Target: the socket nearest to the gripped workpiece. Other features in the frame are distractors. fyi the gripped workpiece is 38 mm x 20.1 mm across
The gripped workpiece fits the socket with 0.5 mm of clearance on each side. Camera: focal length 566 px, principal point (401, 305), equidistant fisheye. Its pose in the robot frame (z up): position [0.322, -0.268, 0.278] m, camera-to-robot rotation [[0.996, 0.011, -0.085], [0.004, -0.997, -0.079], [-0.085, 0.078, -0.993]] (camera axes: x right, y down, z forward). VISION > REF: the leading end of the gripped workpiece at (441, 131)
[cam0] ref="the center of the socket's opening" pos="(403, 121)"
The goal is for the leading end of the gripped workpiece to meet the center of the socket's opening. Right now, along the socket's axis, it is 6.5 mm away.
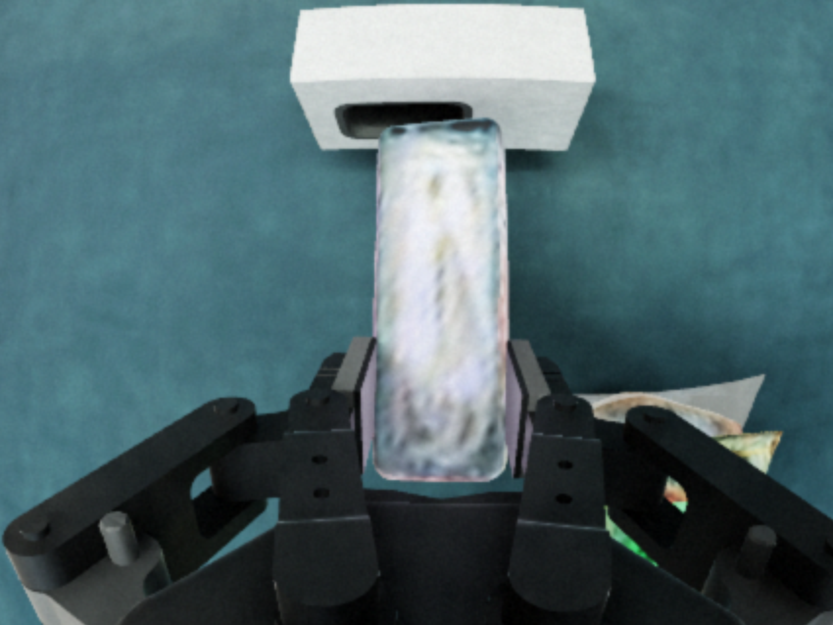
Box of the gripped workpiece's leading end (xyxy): [380, 112, 499, 149]
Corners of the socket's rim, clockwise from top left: (339, 105), (464, 103), (463, 136), (349, 137)
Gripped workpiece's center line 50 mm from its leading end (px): (442, 285)
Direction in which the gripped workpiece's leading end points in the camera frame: [0.02, -0.98, 0.22]
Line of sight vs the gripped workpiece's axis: 60°
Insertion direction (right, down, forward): [0.03, -0.98, 0.20]
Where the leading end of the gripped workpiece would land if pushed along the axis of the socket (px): (441, 114)
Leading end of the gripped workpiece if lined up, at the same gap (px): (403, 138)
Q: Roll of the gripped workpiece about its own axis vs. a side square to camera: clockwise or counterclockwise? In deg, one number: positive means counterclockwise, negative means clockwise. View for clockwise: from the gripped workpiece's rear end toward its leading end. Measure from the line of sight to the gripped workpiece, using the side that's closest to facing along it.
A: 11
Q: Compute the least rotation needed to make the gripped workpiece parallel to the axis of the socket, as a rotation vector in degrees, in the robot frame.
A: [1, 0, -1]
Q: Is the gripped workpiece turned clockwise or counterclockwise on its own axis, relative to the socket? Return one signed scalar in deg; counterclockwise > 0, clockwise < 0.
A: 11
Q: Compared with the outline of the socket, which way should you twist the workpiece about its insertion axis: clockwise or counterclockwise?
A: Twist it clockwise.
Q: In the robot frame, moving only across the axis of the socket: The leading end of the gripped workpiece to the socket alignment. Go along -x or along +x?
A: -x
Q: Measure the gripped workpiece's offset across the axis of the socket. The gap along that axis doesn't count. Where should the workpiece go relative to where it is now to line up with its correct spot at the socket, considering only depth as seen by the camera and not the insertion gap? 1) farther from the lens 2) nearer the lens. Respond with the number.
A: 1
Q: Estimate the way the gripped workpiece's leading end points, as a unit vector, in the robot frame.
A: [-0.01, 0.96, -0.29]
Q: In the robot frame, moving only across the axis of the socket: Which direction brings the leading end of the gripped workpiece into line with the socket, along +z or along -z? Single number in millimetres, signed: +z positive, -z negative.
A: -4.0
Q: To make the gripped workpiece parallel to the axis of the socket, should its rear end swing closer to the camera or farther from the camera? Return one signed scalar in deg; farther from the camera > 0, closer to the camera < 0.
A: 1
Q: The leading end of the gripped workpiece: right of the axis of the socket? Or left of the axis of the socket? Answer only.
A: Right
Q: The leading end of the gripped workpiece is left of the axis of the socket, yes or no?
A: No
